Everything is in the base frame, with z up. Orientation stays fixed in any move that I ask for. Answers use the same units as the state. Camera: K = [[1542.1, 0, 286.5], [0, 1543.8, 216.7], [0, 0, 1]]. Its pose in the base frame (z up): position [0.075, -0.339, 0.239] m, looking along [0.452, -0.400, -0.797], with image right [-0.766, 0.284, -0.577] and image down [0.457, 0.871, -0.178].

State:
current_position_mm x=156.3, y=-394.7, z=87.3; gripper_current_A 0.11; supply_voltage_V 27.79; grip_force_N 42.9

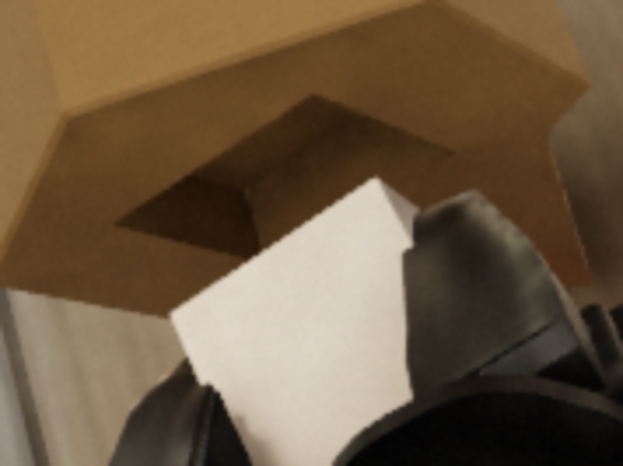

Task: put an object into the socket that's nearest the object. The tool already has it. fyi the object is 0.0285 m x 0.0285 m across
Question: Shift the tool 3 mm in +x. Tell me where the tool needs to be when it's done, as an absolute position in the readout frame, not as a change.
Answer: x=159.3, y=-394.7, z=87.3
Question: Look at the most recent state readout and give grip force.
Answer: 42.9 N
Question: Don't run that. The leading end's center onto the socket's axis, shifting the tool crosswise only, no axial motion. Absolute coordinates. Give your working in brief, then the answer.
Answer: Now at x=156.3, y=-394.7, z=87.3
Move by x=1.9, y=0.0, z=-2.1
x: 156.3 + 1.9 = 158.2
y: -394.7 + 0.0 = -394.7
z: 87.3 - 2.1 = 85.2
Final answer: x=158.2, y=-394.7, z=85.2
